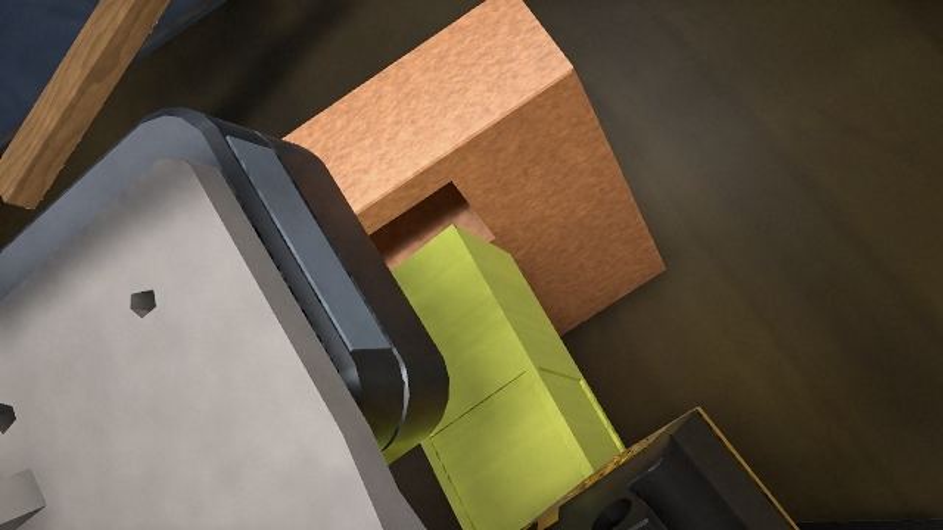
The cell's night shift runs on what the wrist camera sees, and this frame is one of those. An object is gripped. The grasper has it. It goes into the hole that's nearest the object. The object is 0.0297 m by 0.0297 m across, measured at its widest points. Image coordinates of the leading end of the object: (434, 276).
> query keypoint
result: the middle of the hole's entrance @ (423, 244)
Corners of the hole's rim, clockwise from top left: (344, 251), (451, 180), (495, 237), (399, 300)
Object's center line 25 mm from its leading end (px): (482, 365)
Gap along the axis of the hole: 19 mm
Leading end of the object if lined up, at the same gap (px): (453, 300)
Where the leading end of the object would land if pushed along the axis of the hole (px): (403, 219)

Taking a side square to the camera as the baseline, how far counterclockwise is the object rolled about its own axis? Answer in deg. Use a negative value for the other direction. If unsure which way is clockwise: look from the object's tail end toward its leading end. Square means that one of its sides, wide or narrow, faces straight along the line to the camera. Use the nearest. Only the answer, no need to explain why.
19

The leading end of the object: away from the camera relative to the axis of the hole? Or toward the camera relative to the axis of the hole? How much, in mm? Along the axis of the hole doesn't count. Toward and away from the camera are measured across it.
13 mm toward

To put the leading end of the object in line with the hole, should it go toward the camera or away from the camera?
Away

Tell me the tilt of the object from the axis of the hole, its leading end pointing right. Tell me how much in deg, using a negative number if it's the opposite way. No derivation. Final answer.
0

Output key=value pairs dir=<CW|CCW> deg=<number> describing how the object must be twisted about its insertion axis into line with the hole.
dir=CW deg=11

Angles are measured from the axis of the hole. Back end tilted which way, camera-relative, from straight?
Away from the camera.

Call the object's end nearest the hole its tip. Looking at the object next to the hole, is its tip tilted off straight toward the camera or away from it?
Its tip is tilted off toward the camera.
